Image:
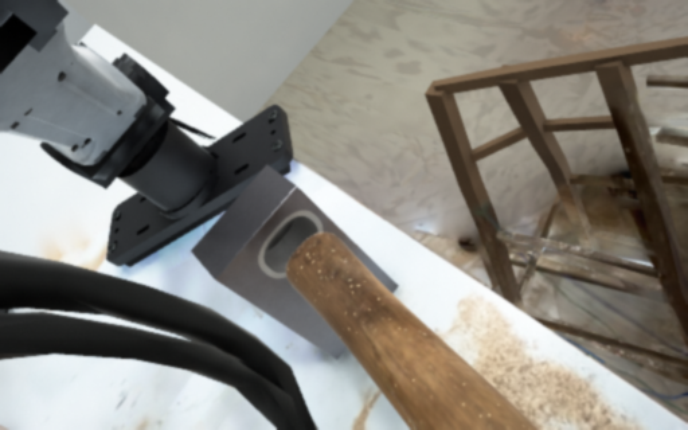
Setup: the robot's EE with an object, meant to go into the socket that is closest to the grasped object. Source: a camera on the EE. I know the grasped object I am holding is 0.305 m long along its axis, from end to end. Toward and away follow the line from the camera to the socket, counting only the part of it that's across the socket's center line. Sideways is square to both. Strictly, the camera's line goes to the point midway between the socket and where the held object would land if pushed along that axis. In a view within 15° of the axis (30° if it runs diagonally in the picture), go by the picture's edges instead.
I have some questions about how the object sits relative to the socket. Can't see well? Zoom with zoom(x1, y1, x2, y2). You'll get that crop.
zoom(260, 100, 570, 410)
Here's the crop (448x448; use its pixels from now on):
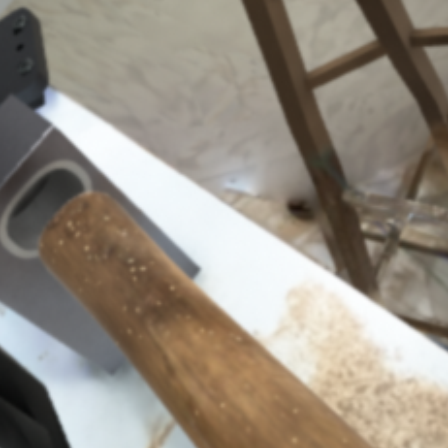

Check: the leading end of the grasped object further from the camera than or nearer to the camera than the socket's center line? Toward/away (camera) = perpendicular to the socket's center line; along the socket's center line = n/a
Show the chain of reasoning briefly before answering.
Leading end at (73, 226), socket at (46, 209)
Gap along the axis ≈ 17.2 mm
Pushed straight in, it lands at (47, 203)
Its miss has a component of 3.5 px nearer to the camera
Scale that way ≈ 2.17 px/mm
Offset = 3.5 / 2.17 = 1.6 mm
So: nearer

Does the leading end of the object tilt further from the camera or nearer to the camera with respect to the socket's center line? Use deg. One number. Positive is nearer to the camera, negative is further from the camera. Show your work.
If it were straight, the object would be seen about 44° from end-on
It's seen about 36° from end-on
Its rear end leans 44 - 36 = 8° nearer to the camera, so its leading end points further from the camera
So: -8
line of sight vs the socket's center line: 42°
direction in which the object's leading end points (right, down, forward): [-0.45, -0.38, 0.81]
